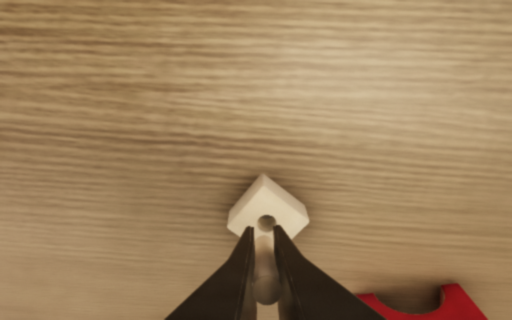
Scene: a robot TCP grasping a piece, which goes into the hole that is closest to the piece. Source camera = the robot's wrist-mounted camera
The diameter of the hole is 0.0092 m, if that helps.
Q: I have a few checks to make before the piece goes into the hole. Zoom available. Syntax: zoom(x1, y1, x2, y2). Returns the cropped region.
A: zoom(190, 190, 320, 320)
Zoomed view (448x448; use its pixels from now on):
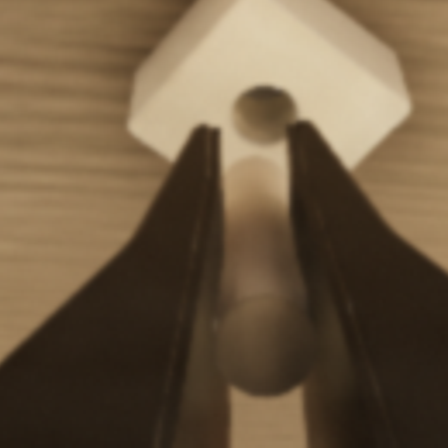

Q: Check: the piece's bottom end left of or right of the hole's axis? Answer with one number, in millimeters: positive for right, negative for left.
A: -1.8

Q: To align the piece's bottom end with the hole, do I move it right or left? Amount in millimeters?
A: 1.8 mm right

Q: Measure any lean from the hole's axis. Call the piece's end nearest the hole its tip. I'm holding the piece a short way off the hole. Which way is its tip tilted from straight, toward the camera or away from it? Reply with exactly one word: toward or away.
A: away

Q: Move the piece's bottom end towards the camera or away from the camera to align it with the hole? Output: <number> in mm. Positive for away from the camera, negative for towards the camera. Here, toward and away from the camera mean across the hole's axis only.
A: -0.2

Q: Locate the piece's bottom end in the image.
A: (254,190)

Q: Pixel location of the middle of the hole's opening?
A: (264,117)

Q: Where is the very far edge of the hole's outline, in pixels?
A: (266,147)

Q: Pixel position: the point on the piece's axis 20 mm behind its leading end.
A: (258,239)

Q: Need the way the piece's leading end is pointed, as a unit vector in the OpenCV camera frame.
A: [0.01, -0.02, 1.00]

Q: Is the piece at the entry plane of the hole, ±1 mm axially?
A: no

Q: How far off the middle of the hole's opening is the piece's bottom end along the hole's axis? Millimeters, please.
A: 17.2 mm

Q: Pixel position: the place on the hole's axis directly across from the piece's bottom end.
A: (269,187)

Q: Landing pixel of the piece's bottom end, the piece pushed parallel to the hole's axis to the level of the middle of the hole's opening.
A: (251,119)

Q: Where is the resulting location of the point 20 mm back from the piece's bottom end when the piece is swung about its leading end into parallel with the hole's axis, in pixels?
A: (259,294)
